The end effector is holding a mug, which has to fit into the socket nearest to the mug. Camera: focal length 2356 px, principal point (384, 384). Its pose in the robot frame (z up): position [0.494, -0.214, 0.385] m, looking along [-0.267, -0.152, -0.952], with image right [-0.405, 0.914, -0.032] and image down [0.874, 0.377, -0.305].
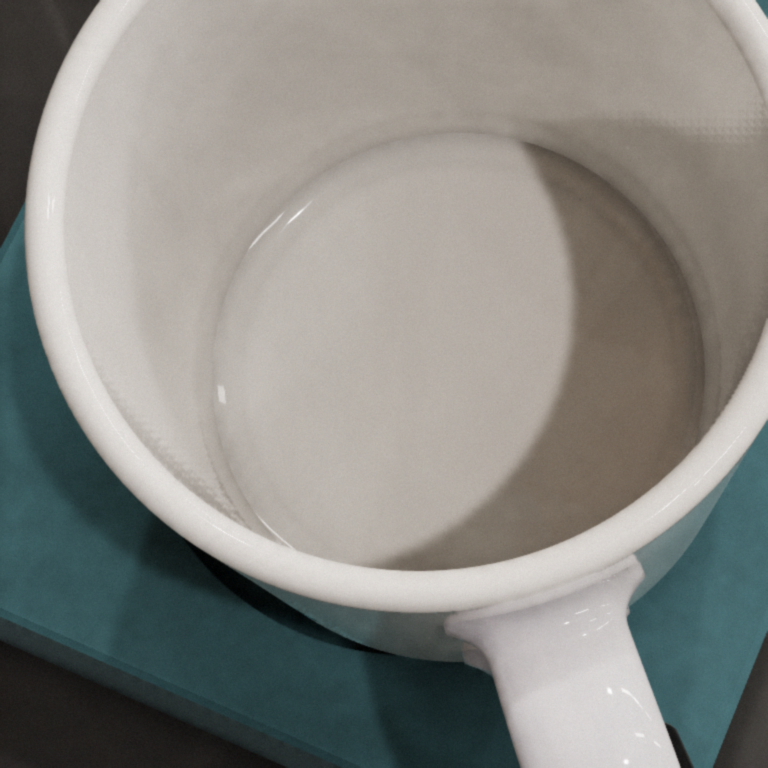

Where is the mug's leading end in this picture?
(459, 383)
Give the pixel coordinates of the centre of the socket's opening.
(410, 386)
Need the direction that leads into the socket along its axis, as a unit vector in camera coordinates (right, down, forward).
[0.03, 0.31, 0.95]
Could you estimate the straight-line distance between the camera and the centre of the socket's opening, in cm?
37.2 cm
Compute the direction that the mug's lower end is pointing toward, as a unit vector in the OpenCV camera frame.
[0.08, 0.18, 0.98]
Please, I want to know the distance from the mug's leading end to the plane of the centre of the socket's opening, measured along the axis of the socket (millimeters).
13 mm
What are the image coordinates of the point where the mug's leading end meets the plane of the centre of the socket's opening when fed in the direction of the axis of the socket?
(460, 408)
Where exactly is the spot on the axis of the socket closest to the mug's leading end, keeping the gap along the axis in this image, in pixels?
(408, 360)
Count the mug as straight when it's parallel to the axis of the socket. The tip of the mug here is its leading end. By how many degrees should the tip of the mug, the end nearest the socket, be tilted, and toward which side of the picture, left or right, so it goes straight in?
3° to the left
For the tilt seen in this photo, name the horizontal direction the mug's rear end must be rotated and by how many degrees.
Right, 3°
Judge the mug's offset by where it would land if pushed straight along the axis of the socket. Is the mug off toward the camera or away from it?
toward
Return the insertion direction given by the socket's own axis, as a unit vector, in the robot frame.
[0.00, 0.00, -1.00]
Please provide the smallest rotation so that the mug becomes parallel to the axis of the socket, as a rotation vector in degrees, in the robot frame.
[1, -8, 0]
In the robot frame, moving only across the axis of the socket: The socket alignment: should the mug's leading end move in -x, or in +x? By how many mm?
0 mm
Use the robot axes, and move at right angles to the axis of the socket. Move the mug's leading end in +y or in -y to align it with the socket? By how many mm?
-y, 9 mm
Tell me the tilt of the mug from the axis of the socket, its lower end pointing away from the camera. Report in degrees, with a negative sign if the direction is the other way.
7
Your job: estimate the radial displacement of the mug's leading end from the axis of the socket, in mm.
9 mm
